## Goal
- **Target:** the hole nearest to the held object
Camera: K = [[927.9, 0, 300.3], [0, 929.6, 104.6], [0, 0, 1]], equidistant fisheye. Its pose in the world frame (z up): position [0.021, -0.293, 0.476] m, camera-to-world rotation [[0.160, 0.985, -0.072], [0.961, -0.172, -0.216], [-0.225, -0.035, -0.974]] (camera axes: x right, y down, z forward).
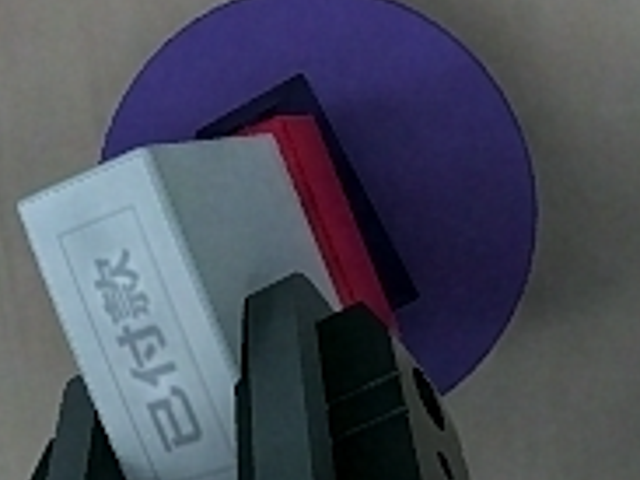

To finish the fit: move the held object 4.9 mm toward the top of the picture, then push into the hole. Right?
No. Twist the held object 6 degrees counterclockwise, as seen from its back end. Then make that move, and guide it straight in.

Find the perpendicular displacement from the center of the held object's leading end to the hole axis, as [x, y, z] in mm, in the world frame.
[-5.0, 0.0, 0.0]

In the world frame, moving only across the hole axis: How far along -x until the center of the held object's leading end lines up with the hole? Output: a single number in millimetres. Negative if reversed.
5.0

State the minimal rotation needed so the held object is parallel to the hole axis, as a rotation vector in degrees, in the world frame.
[0, -2, 0]

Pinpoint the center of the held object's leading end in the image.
[304, 247]

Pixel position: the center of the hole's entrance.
[303, 214]

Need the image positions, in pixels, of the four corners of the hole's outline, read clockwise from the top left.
[192, 133], [302, 70], [420, 298], [304, 354]

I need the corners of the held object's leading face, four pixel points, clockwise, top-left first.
[209, 156], [312, 113], [402, 338], [296, 375]

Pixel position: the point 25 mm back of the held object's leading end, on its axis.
[263, 274]

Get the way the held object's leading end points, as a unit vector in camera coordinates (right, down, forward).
[0.22, 0.00, 0.98]

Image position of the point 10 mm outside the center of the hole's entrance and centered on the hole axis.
[288, 219]

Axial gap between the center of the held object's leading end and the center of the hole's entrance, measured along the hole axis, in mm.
Can't tell exactly when looking along the axis: about 0 to 15 mm. A look from the side would settle it.
